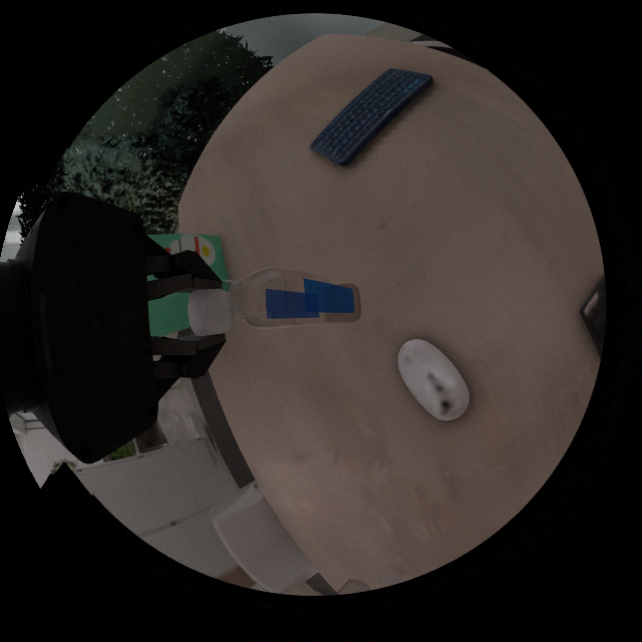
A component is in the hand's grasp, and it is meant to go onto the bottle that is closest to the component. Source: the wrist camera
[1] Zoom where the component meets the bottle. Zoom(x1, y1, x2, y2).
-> zoom(180, 250, 290, 360)
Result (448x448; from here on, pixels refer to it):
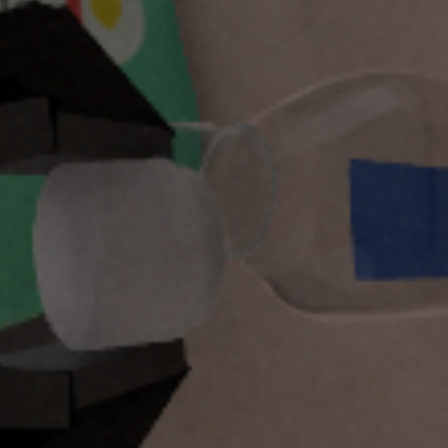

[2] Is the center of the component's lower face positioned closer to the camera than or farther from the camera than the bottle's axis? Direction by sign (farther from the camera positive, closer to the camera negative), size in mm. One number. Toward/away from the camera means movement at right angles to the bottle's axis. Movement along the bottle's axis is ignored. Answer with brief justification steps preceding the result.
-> Leading end at x=185, y=246, bottle at x=170, y=187
Gap along the axis ≈ 7.3 mm
Pushed straight on, it lands at x=218, y=246
Its miss has a component of 50.6 px closer to the camera
Scale that way ≈ 2.6 px/mm
Offset = 50.6 / 2.6 = 19.5 mm
Answer: -19.5

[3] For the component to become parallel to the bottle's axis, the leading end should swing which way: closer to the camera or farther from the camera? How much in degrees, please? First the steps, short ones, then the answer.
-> If it were straight, the component would be seen about 59° from end-on
It's seen about 61° from end-on
Its rear end leans 61 - 59 = 2° farther from the camera, so its leading end points closer to the camera
Answer: 2° farther

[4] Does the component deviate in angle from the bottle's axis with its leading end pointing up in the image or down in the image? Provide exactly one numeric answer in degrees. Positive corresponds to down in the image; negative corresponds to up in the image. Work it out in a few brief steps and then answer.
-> Leading end at x=185, y=246
20 mm back along its center line: x=85, y=255
If it were straight, that would be at x=86, y=245
The difference has a component of 9.7 px down in the image
At about 5.97 px/mm, that's 9.7 / 5.97 = 1.6 mm
Its rear end leans asin(1.6 / 20) = 5° that way, so its leading end points up in the image
Answer: -5
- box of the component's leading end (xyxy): [149, 165, 225, 326]
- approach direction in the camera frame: [0.57, -0.02, 0.82]
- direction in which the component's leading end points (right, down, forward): [0.60, -0.10, 0.79]
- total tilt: 5°
